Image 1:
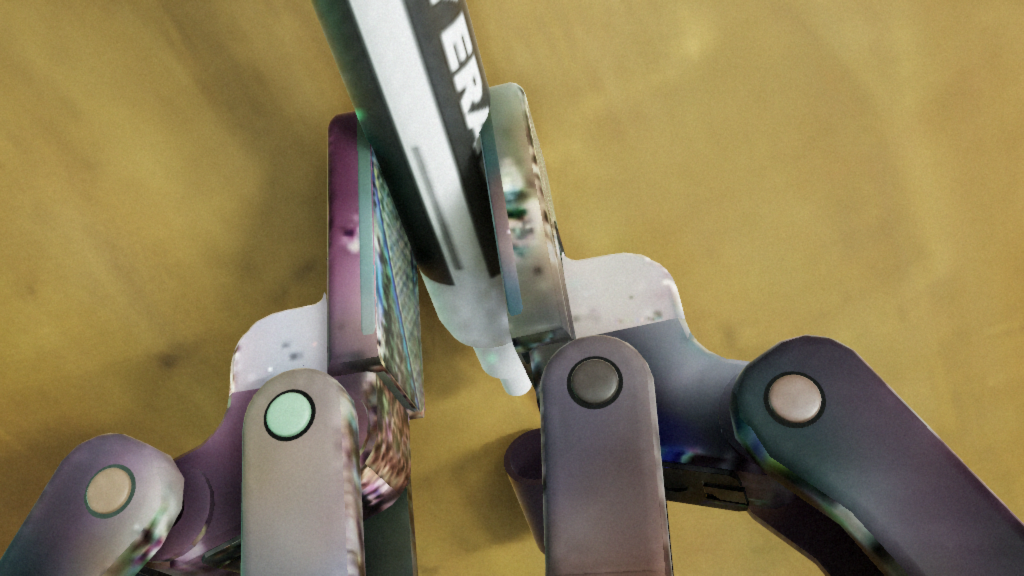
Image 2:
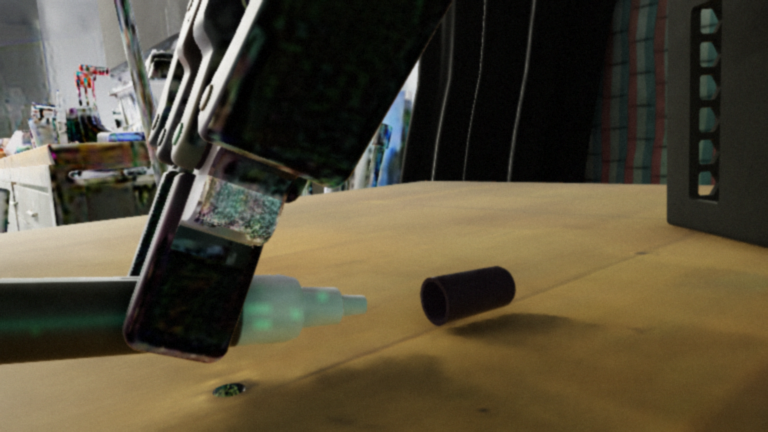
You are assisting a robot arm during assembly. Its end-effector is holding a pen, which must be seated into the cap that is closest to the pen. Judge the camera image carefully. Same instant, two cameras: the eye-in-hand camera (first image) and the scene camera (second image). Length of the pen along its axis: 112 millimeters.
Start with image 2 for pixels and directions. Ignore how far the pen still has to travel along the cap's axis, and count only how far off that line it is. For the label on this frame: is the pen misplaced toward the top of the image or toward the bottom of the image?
Top
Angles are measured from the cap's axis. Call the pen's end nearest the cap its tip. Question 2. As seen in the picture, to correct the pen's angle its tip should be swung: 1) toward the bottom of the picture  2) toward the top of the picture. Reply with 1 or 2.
2
